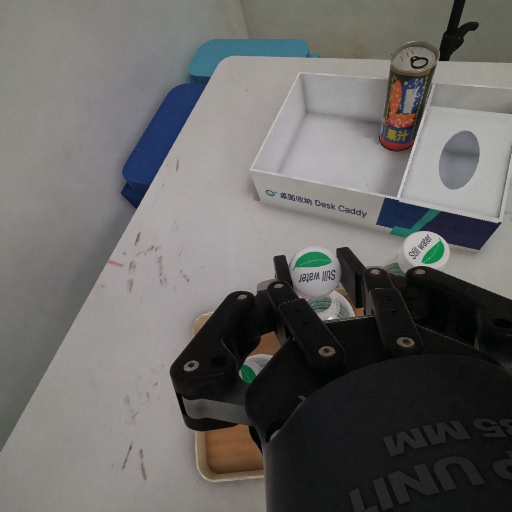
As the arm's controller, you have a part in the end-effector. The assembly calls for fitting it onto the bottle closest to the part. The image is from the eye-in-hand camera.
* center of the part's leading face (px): (312, 274)
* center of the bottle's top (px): (317, 297)
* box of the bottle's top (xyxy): [299, 281, 335, 315]
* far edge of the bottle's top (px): (314, 281)
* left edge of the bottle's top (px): (299, 300)
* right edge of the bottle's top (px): (335, 294)
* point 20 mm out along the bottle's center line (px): (315, 288)
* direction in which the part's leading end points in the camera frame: [0.06, 0.21, 0.98]
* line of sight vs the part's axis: 11 deg
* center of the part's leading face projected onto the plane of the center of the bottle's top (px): (315, 292)
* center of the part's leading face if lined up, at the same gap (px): (314, 280)
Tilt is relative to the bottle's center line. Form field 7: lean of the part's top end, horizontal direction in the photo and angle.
Right, 8°
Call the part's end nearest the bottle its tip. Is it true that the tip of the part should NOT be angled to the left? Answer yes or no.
yes
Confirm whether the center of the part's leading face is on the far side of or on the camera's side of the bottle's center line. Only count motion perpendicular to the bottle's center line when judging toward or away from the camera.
far side
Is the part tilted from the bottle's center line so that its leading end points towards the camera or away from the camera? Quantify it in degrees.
14 deg away
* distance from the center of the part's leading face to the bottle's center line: 4.4 mm
